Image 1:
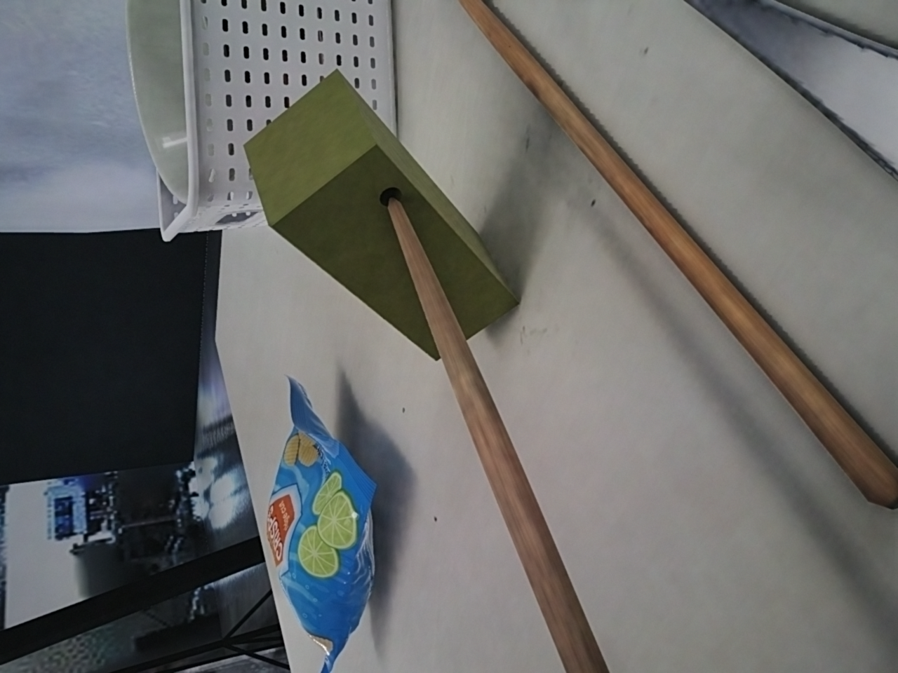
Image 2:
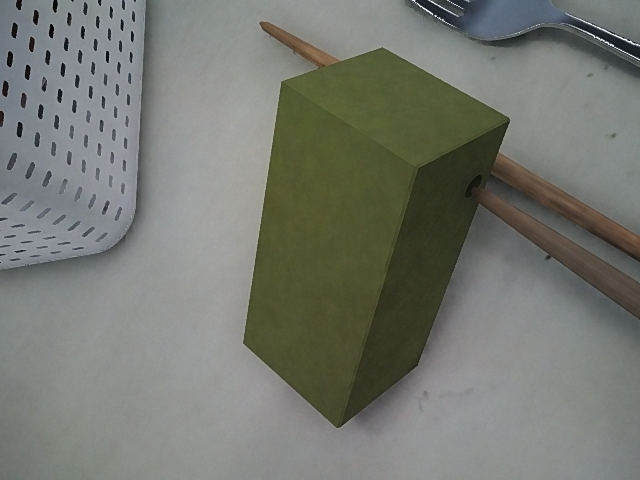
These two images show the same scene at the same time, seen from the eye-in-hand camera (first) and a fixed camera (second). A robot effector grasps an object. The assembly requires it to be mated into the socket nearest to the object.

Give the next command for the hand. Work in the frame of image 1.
Swing the object's back end 3 degrees right, pivoting on its leading end. Shift the object 0.7 mm to the near side. Then push it straight in.
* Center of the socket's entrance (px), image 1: (390, 197)
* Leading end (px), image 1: (391, 199)
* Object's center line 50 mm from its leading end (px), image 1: (449, 337)
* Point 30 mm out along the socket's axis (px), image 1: (427, 271)
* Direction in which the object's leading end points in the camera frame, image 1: [-0.30, -0.73, 0.61]
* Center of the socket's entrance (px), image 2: (473, 186)
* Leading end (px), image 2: (472, 189)
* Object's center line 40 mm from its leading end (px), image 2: (623, 290)
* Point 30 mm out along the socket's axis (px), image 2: (586, 257)
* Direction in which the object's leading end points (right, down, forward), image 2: [-0.68, -0.55, 0.49]
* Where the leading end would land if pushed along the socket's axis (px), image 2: (472, 189)
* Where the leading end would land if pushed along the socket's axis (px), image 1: (391, 198)
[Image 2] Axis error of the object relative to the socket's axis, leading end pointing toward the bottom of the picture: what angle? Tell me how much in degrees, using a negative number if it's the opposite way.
-1
